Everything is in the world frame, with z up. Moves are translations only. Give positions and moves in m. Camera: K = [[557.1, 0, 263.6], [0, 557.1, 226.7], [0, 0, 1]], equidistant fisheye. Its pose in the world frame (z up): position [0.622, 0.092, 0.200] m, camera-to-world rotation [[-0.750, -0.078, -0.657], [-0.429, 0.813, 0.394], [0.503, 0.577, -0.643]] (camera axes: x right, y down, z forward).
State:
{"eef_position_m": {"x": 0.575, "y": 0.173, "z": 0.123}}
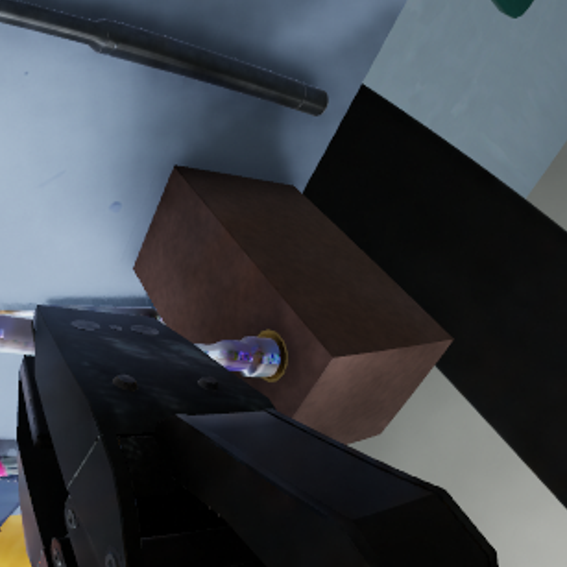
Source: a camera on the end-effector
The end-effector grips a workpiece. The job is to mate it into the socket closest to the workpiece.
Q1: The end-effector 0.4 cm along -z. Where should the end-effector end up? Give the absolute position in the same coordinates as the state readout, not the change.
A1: {"x": 0.575, "y": 0.173, "z": 0.119}
